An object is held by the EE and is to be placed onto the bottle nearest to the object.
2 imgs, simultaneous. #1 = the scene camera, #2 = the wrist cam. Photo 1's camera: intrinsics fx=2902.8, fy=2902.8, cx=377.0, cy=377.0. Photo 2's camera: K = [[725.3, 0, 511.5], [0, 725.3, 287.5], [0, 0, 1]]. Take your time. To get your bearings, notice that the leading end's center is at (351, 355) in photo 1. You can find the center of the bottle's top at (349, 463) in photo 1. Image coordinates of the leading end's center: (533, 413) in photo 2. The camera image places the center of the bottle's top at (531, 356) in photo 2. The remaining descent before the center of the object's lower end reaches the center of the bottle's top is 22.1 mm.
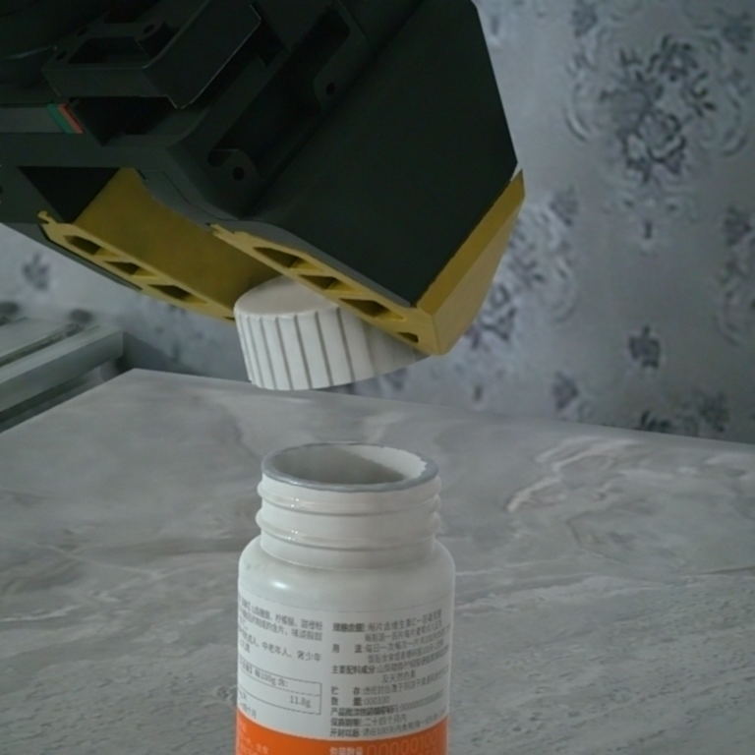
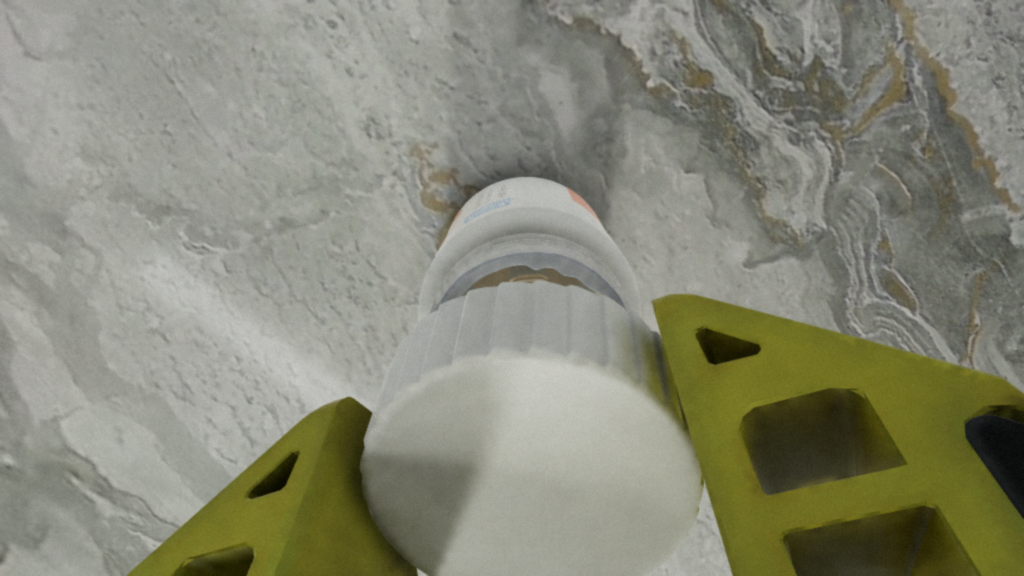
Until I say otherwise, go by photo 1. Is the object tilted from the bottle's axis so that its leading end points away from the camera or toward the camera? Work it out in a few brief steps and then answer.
Leading end at (351, 355)
10 mm back along its center line: (340, 307)
If it were straight, that would be at (353, 305)
The difference has a component of 0.3 px toward the camera
At about 1.07 px/mm, that's 0.3 / 1.07 = 0.3 mm
Its rear end leans asin(0.3 / 10) = 2° that way, so its leading end points away from the camera
=> away

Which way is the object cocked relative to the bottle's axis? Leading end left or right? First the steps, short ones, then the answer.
Leading end at (351, 355)
10 mm back along its center line: (340, 307)
If it were straight, that would be at (353, 305)
The difference has a component of 12.4 px left
At about 5.09 px/mm, that's 12.4 / 5.09 = 2.4 mm
Its rear end leans asin(2.4 / 10) = 14° that way, so its leading end points right
=> right
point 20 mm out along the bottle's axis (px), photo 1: (352, 365)
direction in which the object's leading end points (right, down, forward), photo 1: [0.22, 0.94, 0.25]
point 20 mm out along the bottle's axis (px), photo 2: (534, 406)
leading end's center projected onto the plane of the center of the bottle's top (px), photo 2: (530, 357)
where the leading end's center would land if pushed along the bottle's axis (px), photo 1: (348, 463)
